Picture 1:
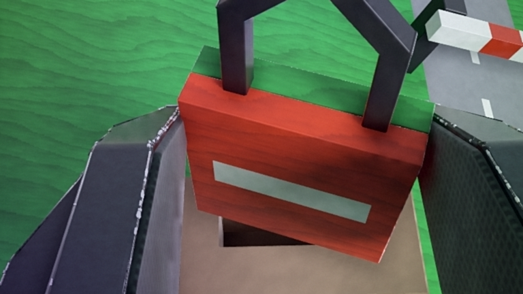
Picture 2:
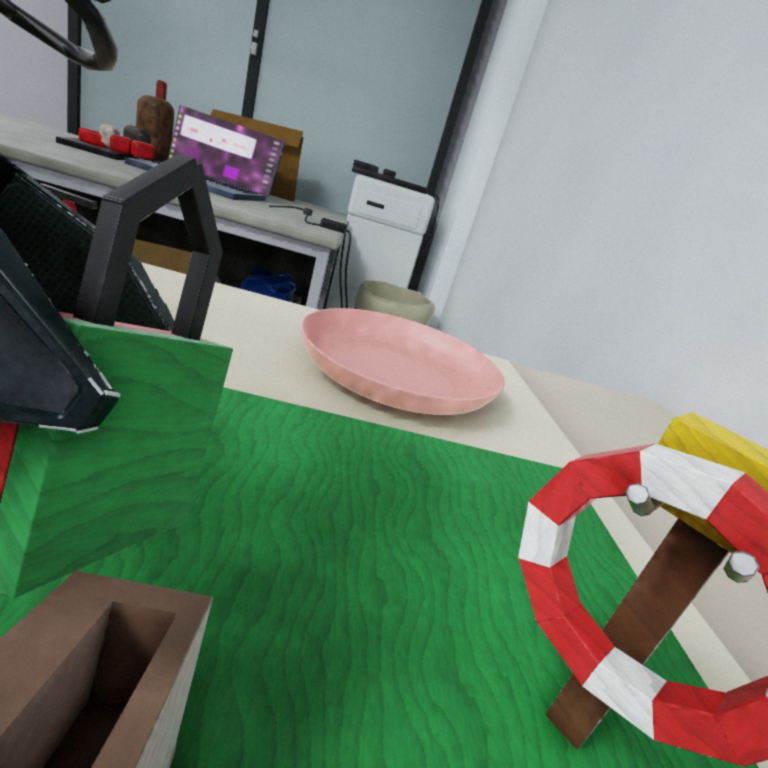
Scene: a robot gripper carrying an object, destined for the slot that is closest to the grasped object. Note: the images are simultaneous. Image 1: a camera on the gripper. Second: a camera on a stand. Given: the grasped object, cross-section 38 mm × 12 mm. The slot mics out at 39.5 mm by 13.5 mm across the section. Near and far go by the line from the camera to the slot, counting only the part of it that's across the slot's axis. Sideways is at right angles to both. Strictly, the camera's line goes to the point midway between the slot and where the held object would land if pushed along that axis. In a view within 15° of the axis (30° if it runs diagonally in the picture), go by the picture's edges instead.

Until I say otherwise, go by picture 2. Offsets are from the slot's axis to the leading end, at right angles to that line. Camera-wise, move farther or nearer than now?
Nearer
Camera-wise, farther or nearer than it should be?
Farther
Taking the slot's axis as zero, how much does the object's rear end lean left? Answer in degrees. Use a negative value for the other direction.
-1
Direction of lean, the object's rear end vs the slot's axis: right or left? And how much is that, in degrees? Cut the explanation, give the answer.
Right, 1°
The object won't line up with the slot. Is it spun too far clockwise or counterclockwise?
It's spun 19° too far clockwise.
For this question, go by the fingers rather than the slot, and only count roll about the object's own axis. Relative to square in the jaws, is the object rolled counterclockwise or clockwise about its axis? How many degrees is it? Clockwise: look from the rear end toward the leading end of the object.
Clockwise, 19°
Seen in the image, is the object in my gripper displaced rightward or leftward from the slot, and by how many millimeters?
Leftward, 6 mm
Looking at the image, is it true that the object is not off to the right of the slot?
Yes
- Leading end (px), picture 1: [293, 210]
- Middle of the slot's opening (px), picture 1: [301, 218]
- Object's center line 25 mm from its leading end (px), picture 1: [301, 146]
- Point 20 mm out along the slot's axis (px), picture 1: [307, 179]
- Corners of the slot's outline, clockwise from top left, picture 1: [219, 195], [380, 192], [387, 243], [218, 247]
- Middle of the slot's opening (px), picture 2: [101, 670]
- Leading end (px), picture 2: [92, 540]
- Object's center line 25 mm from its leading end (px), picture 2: [127, 403]
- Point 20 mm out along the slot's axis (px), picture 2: [128, 561]
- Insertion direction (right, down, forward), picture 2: [-0.26, 0.96, 0.06]
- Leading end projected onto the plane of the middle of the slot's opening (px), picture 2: [65, 650]
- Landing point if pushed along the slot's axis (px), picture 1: [289, 249]
